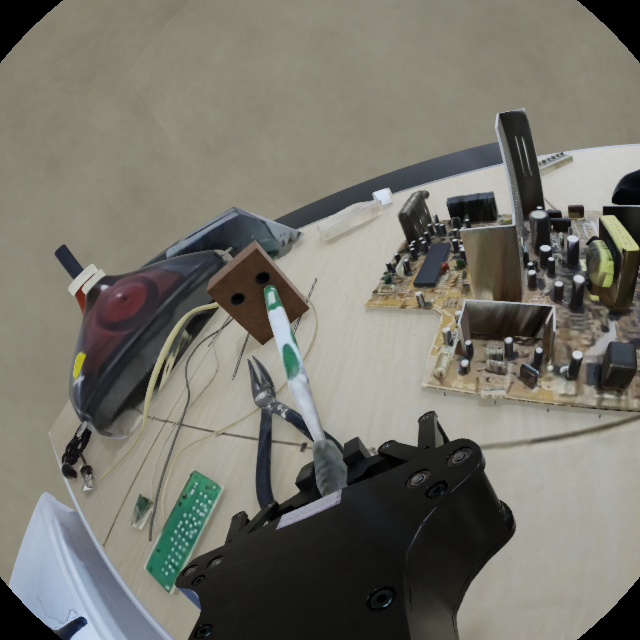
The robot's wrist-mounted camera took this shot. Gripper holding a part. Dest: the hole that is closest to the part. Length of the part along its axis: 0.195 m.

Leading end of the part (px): (269, 289)
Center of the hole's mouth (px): (262, 278)
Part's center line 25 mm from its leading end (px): (273, 303)
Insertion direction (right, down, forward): [-0.26, -0.47, 0.85]
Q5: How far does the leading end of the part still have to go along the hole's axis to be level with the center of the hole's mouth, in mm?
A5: Can't tell exactly from this far: about 5 to 32 mm. A closer look would settle it.
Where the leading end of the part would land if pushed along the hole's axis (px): (268, 285)
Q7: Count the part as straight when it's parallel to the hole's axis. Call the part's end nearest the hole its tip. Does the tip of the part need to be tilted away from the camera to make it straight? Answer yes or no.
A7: yes
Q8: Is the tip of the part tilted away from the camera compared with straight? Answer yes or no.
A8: no
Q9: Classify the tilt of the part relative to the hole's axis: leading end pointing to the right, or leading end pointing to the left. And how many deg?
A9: 1° left
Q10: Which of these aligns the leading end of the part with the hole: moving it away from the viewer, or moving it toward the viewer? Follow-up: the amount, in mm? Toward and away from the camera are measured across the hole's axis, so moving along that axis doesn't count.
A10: 8 mm toward
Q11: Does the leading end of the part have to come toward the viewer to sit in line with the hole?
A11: Yes
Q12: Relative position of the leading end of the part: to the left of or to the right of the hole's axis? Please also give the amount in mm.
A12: 4 mm right
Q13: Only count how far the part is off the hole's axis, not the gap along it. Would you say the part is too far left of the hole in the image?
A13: No
